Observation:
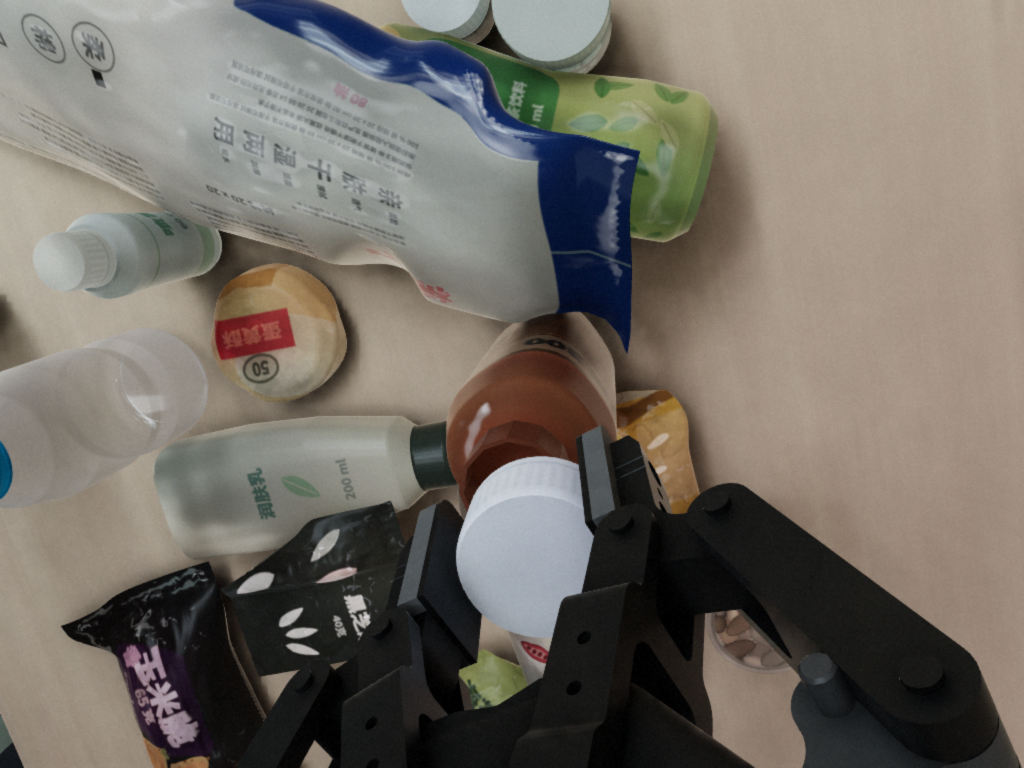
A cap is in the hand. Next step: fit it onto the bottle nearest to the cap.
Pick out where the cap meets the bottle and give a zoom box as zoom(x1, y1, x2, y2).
zoom(390, 360, 680, 650)
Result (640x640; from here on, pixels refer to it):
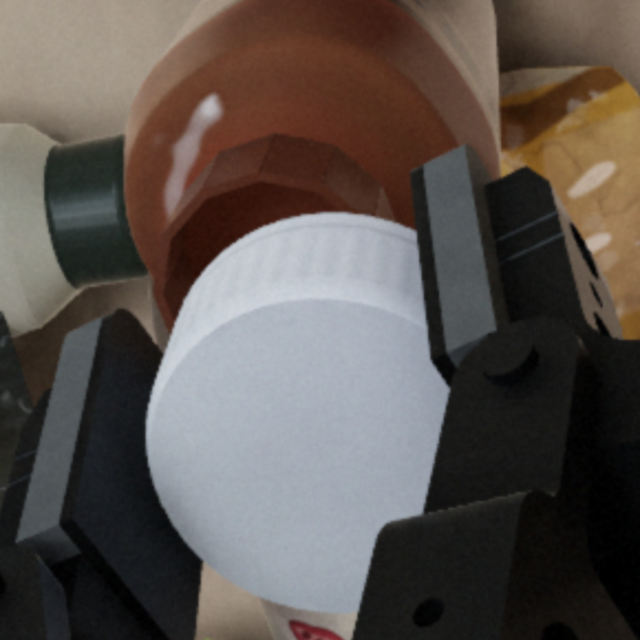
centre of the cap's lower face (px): [341, 363]
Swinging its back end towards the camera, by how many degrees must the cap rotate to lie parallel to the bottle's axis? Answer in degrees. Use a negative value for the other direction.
3
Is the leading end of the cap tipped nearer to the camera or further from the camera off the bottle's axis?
nearer
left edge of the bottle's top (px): [155, 255]
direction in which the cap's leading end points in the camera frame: [0.11, -0.31, 0.94]
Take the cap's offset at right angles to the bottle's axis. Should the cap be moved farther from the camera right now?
Yes
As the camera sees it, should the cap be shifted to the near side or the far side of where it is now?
the far side
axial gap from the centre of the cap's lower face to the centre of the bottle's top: 36 mm
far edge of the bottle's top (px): [244, 394]
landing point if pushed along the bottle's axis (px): [364, 250]
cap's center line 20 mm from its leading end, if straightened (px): [324, 445]
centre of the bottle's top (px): [272, 287]
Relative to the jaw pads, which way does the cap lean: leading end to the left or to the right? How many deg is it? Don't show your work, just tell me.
0°
